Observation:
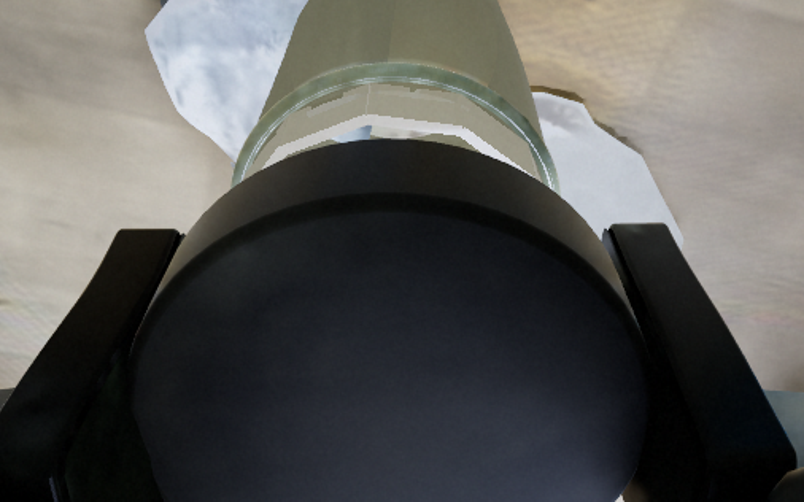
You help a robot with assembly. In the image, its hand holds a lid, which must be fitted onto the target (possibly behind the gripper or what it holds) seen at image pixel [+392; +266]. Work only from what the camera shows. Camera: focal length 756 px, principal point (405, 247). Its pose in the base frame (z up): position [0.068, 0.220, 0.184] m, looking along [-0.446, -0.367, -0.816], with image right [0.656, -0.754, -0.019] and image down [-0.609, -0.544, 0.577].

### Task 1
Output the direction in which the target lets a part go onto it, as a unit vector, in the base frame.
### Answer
[0.00, 0.00, -1.00]
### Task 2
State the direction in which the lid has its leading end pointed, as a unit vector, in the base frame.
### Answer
[-0.09, -0.05, -0.99]
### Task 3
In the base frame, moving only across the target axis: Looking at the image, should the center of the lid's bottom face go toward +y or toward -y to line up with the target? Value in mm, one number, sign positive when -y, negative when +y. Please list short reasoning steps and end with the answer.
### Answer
Move to the right ≈ -0.6 mm, along [0.62, -0.79, 0.00]
Move further from the camera ≈ 3.3 mm, along [-0.79, -0.62, 0.00]
y: -0.6 × -0.79 + 3.3 × -0.62 = -1.6 mm
Final answer: 1.6
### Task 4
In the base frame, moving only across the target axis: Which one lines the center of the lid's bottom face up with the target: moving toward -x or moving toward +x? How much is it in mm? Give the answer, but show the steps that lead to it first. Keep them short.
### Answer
Move to the right ≈ -0.6 mm, along [0.62, -0.79, 0.00]
Move further from the camera ≈ 3.3 mm, along [-0.79, -0.62, 0.00]
x: -0.6 × 0.62 + 3.3 × -0.79 = -3.0 mm
Final answer: -x, 3.0 mm
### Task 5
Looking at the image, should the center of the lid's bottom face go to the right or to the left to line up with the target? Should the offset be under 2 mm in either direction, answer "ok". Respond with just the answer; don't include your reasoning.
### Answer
ok
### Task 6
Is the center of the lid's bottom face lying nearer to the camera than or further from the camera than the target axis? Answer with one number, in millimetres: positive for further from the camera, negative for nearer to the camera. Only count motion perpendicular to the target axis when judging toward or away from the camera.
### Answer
-3.3
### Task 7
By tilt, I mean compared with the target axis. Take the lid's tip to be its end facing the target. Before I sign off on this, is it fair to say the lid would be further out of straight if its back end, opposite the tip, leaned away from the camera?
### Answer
No
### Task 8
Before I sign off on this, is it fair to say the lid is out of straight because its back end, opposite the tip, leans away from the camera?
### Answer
No
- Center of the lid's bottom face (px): (393, 350)
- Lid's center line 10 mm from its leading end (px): (391, 412)
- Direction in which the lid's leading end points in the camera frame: [0.00, -0.49, 0.87]
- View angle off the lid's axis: 37 degrees
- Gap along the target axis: 20.0 mm
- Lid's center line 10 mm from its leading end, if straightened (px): (390, 419)
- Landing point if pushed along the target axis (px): (398, 246)
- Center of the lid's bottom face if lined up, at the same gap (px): (386, 372)
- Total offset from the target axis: 3.4 mm
